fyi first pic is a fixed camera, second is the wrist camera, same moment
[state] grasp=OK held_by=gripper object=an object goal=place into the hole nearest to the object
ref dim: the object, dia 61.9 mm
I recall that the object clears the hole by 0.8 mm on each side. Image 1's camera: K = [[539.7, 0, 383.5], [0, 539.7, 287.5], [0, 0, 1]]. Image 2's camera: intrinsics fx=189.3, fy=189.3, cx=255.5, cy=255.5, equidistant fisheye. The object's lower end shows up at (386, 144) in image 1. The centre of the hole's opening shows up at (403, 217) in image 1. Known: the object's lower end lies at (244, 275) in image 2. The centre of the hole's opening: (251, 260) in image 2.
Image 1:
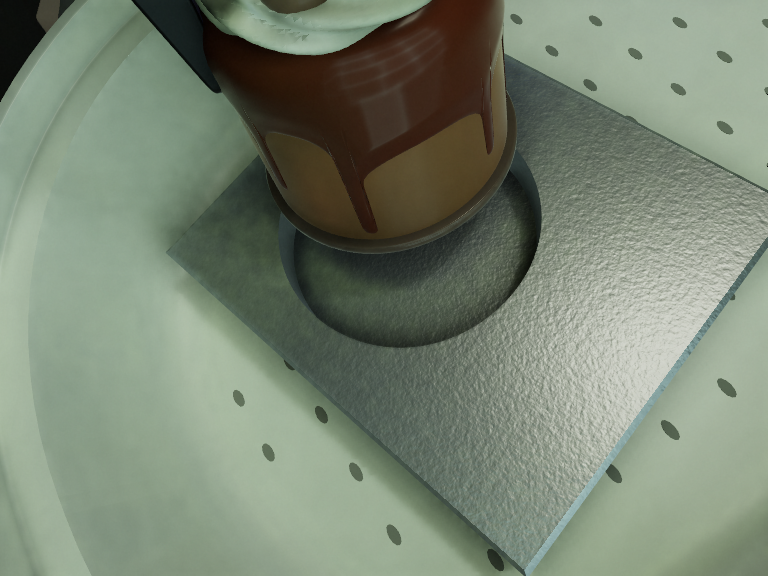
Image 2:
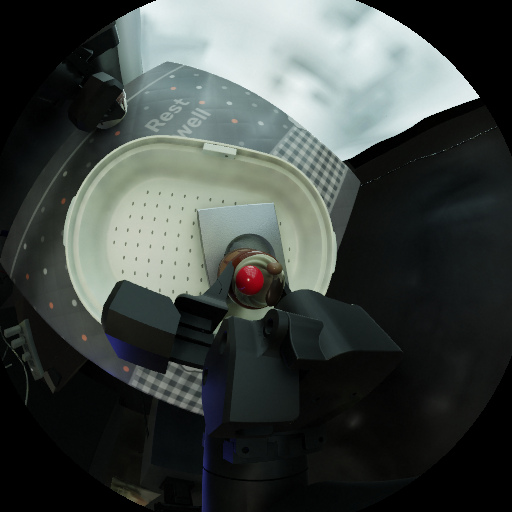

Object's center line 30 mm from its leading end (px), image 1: (358, 45)
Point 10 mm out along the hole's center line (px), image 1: (397, 197)
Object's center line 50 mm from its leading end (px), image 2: (258, 281)
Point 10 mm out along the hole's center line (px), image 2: (253, 260)
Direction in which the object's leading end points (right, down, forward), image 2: [-0.30, -0.02, 0.95]
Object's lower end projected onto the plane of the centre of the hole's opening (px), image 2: (243, 274)
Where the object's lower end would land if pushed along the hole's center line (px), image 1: (389, 152)
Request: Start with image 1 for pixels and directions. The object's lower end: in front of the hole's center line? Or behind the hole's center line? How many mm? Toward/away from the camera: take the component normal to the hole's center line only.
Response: Behind, 19 mm
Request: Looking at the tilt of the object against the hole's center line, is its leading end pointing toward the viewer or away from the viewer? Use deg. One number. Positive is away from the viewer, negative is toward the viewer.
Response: -5
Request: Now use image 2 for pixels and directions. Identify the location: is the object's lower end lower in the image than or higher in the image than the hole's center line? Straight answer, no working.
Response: Lower
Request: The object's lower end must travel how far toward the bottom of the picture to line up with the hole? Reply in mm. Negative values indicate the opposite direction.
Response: -16
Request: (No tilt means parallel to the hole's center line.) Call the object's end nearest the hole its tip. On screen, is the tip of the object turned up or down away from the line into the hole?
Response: up
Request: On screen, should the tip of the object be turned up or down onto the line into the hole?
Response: down
